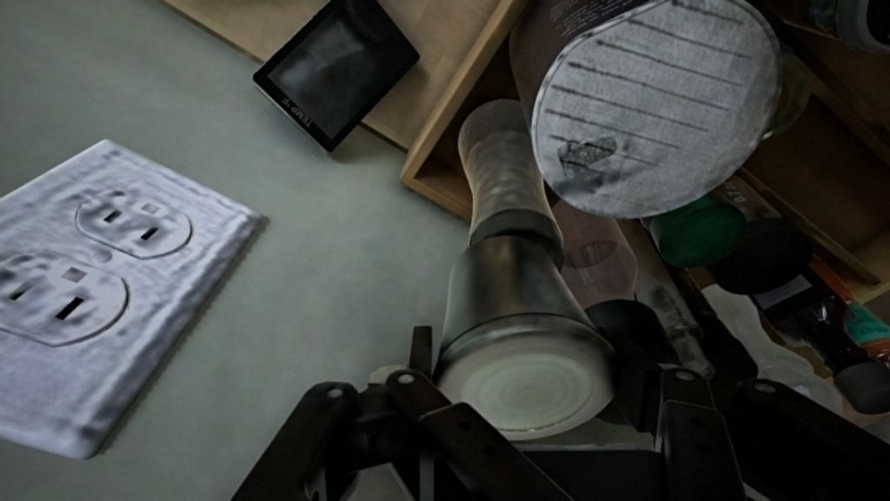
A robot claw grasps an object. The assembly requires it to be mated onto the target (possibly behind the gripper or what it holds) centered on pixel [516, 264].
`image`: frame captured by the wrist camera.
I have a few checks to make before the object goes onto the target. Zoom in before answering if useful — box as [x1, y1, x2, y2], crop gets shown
[300, 160, 550, 410]
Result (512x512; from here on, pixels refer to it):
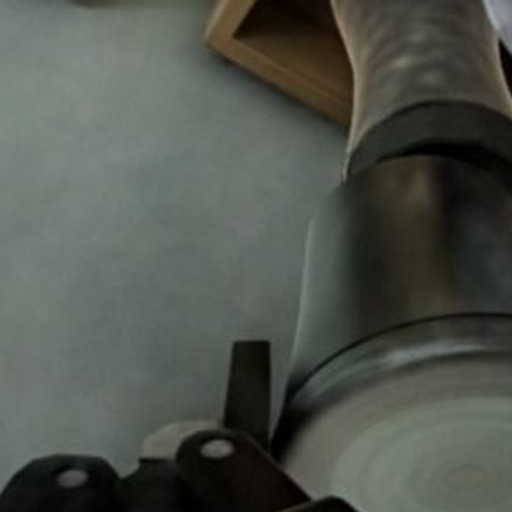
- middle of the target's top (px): (443, 213)
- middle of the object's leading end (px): (412, 241)
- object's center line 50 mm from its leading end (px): (451, 427)
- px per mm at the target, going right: 4.4
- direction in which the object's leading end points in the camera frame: [-0.03, -0.60, 0.80]
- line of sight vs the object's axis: 42°
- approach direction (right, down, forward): [0.06, -0.61, 0.79]
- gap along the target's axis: 8 mm
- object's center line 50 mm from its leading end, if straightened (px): (426, 429)
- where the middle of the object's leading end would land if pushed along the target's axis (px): (410, 217)

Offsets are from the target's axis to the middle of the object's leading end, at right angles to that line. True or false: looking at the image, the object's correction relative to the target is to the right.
True

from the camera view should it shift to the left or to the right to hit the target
to the right

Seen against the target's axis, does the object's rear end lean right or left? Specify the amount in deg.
right, 5°

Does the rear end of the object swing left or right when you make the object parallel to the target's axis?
left
